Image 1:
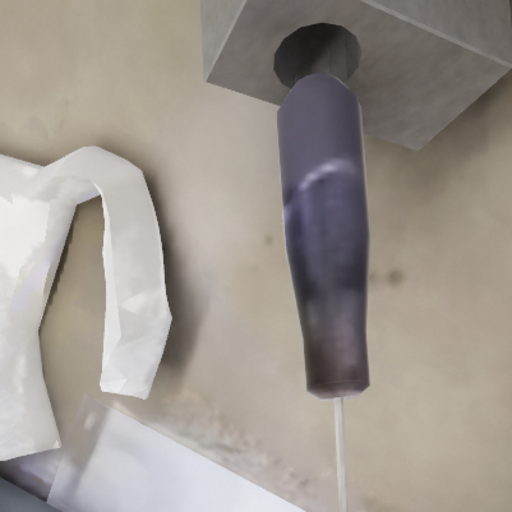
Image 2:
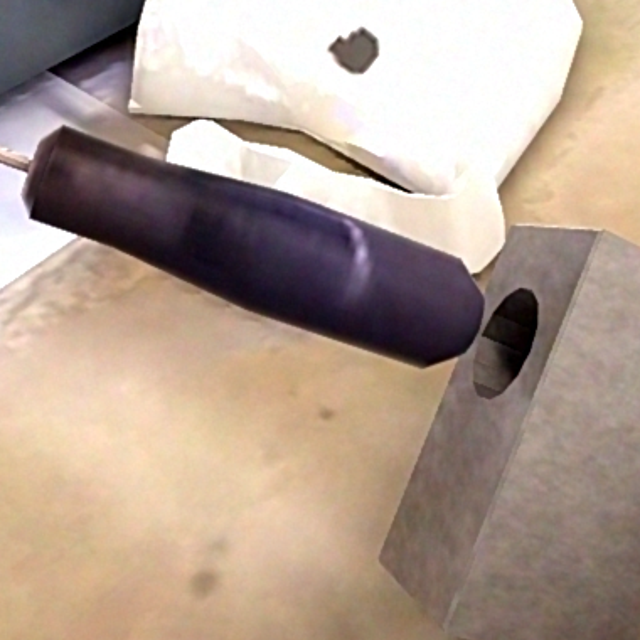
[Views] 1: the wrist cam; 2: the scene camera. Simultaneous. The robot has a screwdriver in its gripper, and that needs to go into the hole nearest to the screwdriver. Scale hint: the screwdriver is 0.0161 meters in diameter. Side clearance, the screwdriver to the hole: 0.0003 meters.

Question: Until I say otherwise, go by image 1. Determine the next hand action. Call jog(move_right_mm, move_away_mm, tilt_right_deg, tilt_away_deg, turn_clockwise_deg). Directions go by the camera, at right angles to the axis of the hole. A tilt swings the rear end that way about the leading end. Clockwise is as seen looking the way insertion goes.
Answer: jog(0.4, 0.3, -1, -3, 0)
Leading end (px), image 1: (316, 91)
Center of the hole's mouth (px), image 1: (317, 60)
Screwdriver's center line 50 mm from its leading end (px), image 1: (334, 357)
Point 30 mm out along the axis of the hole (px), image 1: (325, 214)
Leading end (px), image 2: (467, 323)
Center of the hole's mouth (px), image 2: (504, 343)
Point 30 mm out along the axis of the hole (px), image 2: (306, 260)
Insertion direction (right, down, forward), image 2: [0.85, 0.36, 0.39]
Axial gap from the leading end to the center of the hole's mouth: 6 mm
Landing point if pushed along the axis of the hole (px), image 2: (505, 339)
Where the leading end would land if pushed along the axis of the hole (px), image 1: (314, 60)

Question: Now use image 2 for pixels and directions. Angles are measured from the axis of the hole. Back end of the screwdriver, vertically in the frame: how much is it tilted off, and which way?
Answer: 3°, down

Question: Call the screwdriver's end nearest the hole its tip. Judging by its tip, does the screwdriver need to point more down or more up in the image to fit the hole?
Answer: down
